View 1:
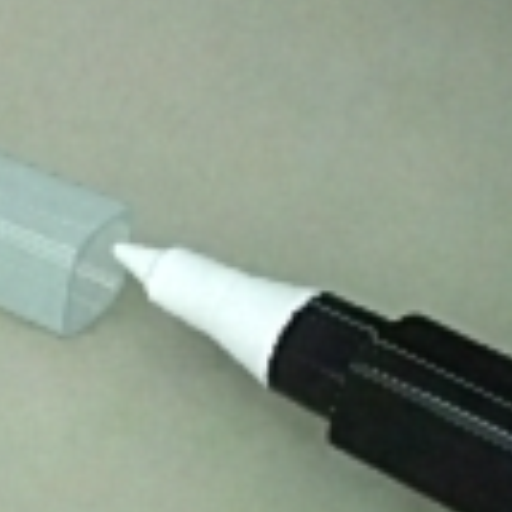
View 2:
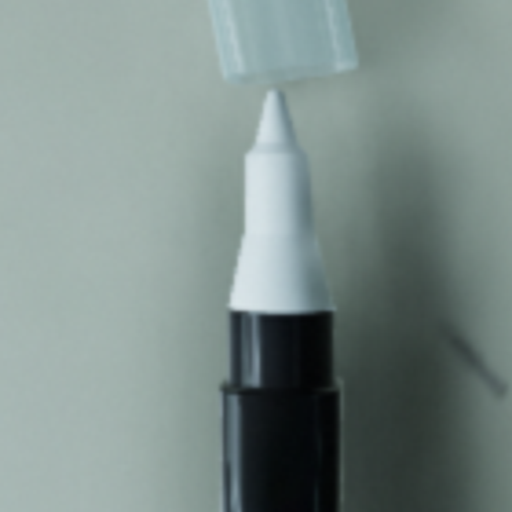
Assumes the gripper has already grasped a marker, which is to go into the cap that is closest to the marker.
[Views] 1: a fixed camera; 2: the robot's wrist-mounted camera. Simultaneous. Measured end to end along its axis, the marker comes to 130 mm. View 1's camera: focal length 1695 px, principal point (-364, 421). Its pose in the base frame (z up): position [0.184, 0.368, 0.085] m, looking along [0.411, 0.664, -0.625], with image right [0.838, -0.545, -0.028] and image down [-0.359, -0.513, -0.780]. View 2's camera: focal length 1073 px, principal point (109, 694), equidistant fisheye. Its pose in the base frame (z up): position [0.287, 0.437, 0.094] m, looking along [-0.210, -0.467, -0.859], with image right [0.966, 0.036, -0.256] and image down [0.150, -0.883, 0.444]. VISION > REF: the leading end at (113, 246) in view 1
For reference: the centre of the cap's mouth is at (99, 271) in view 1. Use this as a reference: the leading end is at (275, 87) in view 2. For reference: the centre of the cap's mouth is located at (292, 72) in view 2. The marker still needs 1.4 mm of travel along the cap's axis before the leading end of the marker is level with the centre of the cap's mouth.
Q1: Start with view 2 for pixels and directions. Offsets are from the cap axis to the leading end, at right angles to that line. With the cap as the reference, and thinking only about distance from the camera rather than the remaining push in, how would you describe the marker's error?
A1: Closer to the camera than the target
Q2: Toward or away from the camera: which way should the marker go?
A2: Away from the camera
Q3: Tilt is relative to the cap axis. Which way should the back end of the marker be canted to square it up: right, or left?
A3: It should be canted right.
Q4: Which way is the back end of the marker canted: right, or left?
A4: It's canted left.
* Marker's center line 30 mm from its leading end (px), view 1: (457, 422)
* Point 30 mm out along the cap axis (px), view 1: (458, 425)
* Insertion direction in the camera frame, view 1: [-0.72, -0.42, 0.55]
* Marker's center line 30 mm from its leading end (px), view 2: (282, 462)
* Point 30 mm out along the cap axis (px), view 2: (350, 431)
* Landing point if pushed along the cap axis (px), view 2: (272, 70)
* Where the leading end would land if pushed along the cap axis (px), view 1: (98, 240)
